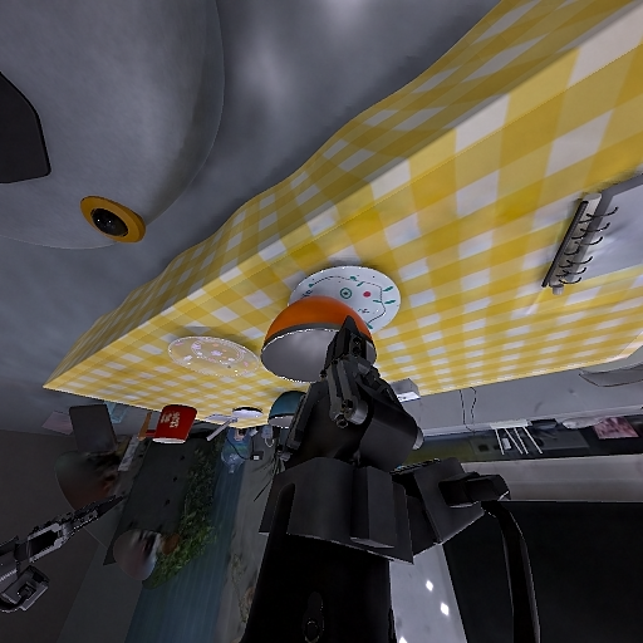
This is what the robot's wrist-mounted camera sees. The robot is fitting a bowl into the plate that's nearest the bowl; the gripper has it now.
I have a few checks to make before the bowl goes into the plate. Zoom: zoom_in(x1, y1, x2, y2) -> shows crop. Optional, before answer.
zoom_in(180, 180, 440, 440)
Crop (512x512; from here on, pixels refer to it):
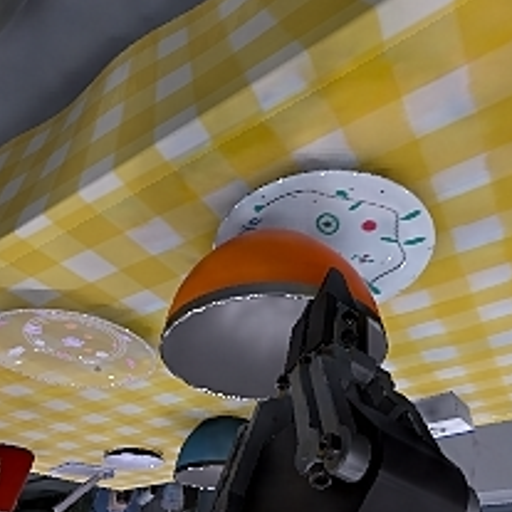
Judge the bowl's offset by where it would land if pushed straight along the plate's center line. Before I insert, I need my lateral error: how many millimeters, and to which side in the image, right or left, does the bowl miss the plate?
32 mm, left
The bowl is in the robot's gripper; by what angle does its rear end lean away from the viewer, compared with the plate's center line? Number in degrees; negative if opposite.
0.1
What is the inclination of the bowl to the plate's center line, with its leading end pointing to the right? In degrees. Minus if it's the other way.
-0.1
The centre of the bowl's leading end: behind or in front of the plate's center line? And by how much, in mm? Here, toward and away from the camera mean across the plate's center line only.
Can't tell exactly from this view: probably between 8 mm in front and 3 mm behind. I'd look again from closer, or from another side.
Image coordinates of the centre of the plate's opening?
(322, 259)
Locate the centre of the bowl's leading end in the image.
(273, 263)
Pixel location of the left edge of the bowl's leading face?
(220, 266)
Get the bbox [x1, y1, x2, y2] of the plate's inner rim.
[226, 183, 422, 312]
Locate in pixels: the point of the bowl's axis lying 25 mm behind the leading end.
(273, 295)
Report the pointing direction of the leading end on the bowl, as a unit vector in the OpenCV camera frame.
[-0.02, -0.79, 0.61]
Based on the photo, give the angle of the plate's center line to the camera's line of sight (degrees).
50.1 degrees
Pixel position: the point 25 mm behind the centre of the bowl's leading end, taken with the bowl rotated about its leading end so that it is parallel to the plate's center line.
(273, 295)
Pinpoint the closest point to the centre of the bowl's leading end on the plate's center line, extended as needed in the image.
(322, 263)
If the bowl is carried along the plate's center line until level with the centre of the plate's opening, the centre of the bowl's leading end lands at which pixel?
(273, 259)
